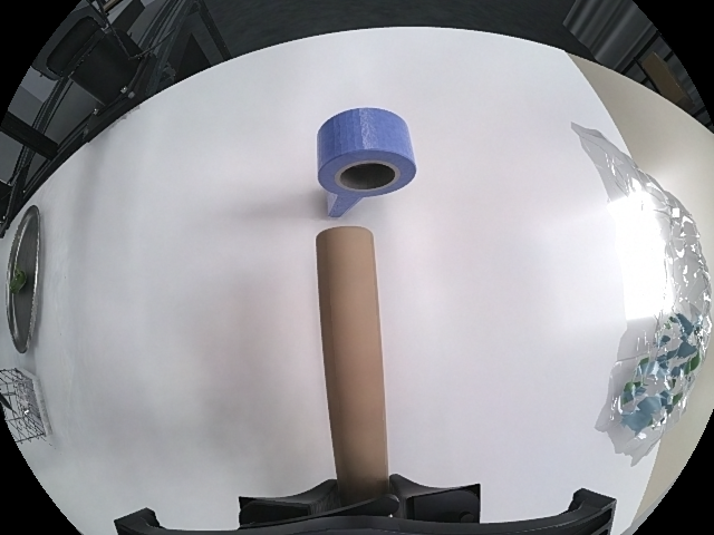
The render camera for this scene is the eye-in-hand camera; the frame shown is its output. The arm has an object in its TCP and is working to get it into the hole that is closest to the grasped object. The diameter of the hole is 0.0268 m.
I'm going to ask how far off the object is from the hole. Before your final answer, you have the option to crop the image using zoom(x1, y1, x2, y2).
zoom(170, 110, 560, 500)
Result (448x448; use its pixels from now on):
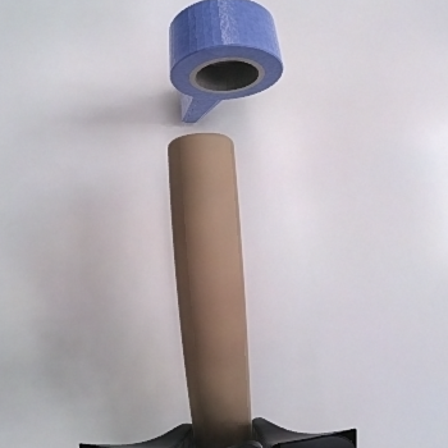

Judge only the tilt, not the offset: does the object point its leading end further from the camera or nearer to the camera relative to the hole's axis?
Nearer

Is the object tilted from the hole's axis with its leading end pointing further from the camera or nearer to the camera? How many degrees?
Nearer, 2°

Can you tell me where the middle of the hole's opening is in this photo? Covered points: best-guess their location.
(227, 77)

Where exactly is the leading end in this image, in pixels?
(200, 140)

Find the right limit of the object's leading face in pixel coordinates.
(232, 137)

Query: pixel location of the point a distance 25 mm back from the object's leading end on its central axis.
(204, 204)

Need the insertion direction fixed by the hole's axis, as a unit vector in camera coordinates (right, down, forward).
[-0.07, -0.99, 0.15]

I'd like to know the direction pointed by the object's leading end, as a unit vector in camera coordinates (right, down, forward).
[-0.07, -0.99, 0.12]

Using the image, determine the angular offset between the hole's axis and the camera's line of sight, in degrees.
62°

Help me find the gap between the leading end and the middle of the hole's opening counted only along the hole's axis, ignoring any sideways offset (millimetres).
27.0 mm

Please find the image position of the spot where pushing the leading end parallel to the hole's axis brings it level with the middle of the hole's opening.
(196, 79)

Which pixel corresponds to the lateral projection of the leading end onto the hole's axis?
(233, 137)

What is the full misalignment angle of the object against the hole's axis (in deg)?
2°
